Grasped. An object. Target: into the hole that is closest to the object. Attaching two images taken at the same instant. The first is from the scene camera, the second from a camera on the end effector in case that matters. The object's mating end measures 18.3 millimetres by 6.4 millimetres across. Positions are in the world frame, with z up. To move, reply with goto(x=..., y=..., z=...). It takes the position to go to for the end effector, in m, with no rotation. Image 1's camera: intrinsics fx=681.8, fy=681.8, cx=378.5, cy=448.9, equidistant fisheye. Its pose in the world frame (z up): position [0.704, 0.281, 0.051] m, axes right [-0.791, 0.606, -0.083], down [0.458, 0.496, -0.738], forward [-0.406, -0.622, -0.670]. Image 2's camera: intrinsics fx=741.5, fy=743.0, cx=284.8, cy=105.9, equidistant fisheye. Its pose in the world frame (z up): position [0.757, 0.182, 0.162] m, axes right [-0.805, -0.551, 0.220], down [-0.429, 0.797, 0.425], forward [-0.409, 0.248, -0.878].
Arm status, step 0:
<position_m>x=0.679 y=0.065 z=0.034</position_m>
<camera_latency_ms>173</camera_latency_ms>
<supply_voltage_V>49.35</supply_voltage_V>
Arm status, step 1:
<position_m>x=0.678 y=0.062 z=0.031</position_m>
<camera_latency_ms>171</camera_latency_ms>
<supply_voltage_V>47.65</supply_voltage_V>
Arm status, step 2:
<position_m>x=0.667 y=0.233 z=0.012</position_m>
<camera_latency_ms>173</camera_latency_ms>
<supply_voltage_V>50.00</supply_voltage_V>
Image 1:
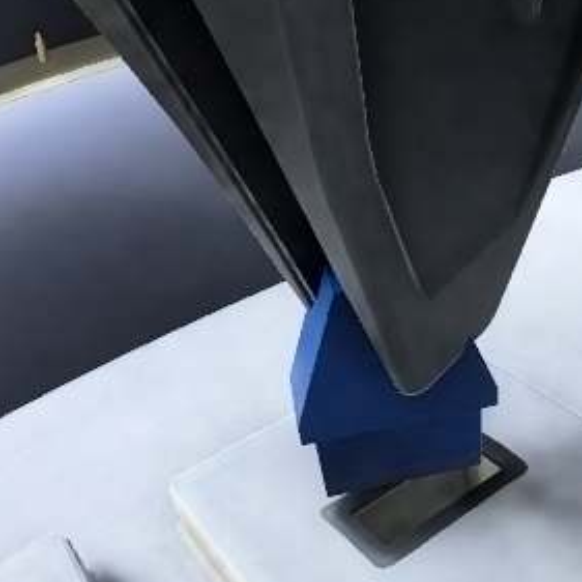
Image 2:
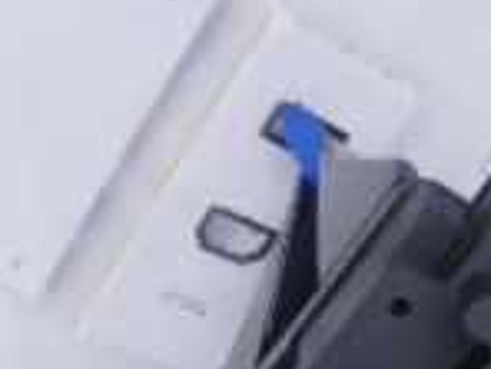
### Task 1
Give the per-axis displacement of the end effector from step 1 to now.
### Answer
x=-0.011 y=0.171 z=-0.019
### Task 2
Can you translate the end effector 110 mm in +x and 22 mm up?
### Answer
goto(x=0.777, y=0.233, z=0.034)
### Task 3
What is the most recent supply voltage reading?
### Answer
50.00 V
